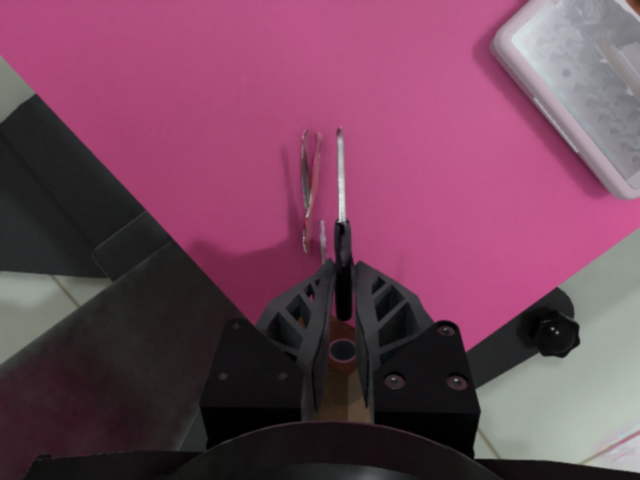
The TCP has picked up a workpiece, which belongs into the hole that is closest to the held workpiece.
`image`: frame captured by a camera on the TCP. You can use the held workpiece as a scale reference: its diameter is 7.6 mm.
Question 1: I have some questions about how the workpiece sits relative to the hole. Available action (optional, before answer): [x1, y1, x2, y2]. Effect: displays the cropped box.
[260, 220, 430, 390]
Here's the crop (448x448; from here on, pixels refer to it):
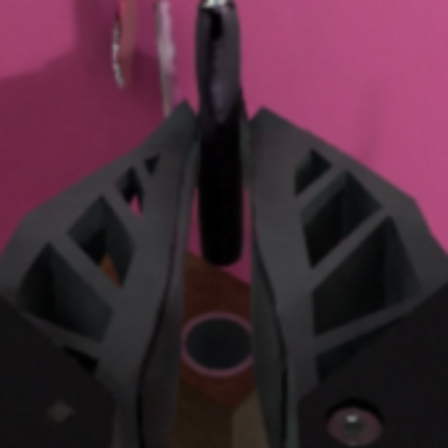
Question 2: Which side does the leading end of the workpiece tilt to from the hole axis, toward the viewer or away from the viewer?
Toward
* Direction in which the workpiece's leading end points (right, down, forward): [0.05, 0.85, 0.52]
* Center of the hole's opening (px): (218, 343)
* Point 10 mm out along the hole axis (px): (218, 303)
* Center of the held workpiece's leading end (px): (222, 254)
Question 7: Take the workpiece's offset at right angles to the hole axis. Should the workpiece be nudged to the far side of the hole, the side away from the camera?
Yes
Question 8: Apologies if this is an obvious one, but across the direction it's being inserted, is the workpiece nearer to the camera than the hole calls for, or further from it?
nearer
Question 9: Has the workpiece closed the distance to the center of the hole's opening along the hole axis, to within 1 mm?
No
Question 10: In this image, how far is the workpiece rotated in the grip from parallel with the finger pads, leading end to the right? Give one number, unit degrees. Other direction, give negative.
1
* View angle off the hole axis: 41 degrees
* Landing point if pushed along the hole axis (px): (223, 350)
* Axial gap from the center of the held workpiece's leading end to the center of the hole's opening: 23.2 mm
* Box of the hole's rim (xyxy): [185, 317, 252, 370]
